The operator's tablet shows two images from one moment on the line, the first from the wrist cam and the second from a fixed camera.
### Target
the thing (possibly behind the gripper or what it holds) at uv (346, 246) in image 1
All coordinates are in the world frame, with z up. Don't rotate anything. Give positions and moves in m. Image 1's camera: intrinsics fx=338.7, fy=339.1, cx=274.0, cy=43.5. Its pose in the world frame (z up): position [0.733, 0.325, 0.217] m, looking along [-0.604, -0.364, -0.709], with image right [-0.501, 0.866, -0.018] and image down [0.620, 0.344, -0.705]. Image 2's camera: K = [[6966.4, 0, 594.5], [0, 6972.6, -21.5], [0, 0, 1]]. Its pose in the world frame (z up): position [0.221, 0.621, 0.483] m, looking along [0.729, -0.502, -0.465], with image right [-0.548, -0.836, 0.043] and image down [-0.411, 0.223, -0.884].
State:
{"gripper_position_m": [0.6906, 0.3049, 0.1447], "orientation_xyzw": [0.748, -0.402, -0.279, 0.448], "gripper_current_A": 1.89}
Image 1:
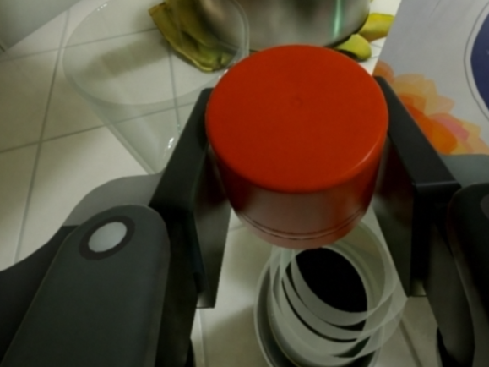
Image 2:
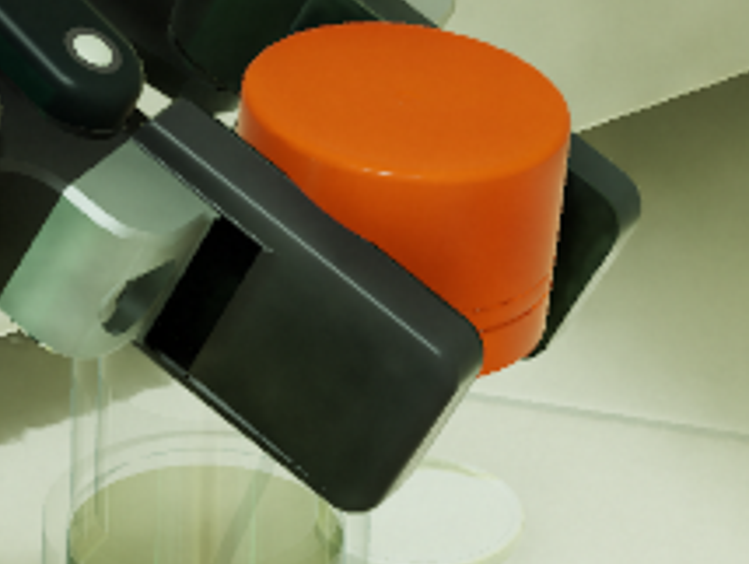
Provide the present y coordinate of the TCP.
0.3049
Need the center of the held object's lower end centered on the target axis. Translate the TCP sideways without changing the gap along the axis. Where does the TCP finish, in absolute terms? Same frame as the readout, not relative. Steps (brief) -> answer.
Now at [0.6906, 0.3049, 0.1447]
Move by [0.0070, 0.0146, 0.0000]
x: 0.6906 + 0.0070 = 0.6976
y: 0.3049 + 0.0146 = 0.3195
z: 0.1447 + 0.0000 = 0.1447
Answer: [0.6976, 0.3195, 0.1447]
